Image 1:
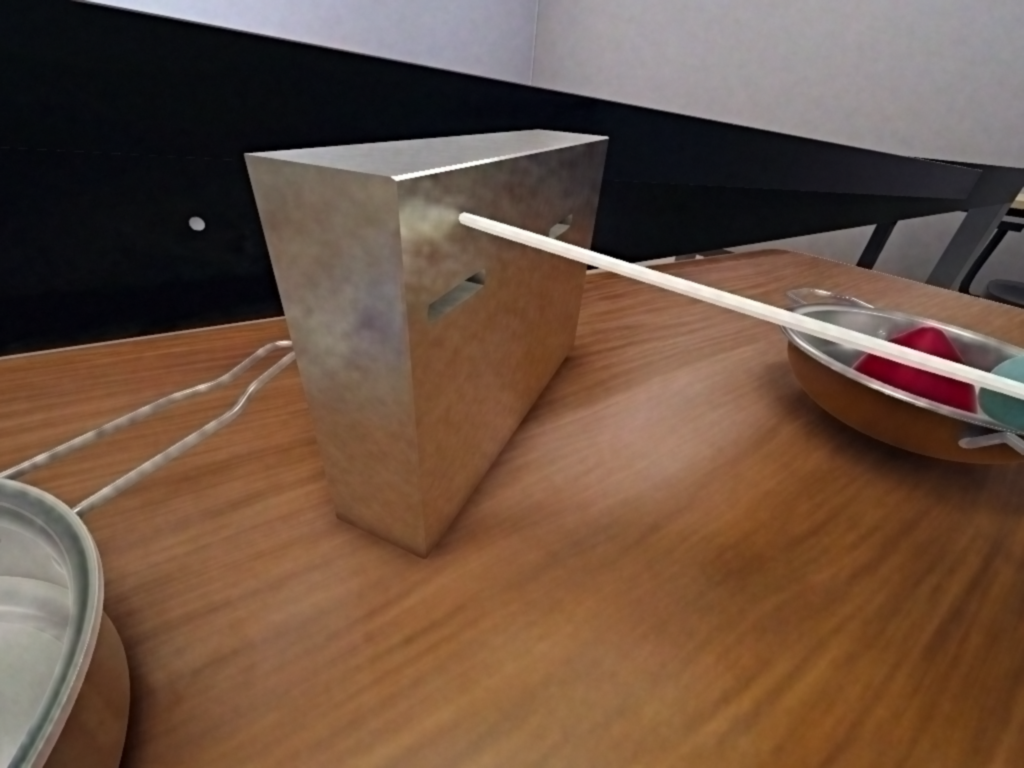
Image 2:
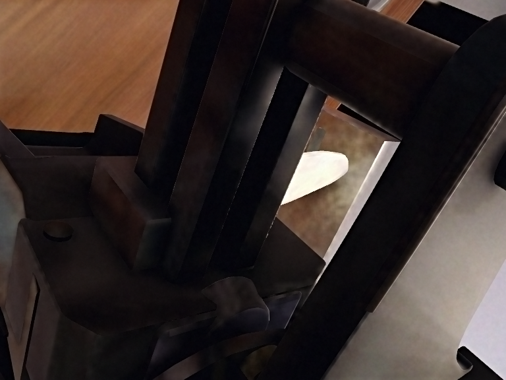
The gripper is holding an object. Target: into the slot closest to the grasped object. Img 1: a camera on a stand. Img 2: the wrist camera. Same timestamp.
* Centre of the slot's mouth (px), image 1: (459, 294)
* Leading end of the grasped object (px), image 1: (460, 217)
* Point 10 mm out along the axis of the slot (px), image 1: (508, 306)
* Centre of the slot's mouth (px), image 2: (309, 156)
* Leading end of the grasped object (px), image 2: (344, 171)
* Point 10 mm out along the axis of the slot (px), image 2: (298, 156)
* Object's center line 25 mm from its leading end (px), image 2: (301, 177)
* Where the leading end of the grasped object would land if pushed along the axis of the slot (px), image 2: (345, 171)
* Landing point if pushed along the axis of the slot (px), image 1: (454, 216)

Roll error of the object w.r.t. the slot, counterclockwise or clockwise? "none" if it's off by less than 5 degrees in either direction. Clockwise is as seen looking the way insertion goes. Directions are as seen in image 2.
Clockwise

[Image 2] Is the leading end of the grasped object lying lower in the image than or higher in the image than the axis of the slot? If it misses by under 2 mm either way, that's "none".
Lower

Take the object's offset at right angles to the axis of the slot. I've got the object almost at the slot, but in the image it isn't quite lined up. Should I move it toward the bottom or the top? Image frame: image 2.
top

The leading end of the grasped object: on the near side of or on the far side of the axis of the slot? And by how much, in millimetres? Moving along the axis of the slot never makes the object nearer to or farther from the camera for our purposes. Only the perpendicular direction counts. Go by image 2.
Near side, 13 mm

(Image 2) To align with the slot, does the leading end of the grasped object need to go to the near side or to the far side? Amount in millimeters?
Far side, 13 mm

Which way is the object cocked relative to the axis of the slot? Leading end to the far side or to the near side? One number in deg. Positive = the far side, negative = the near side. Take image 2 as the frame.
-12.1

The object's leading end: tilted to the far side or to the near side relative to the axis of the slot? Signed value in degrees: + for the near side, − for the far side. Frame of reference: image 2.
12.1
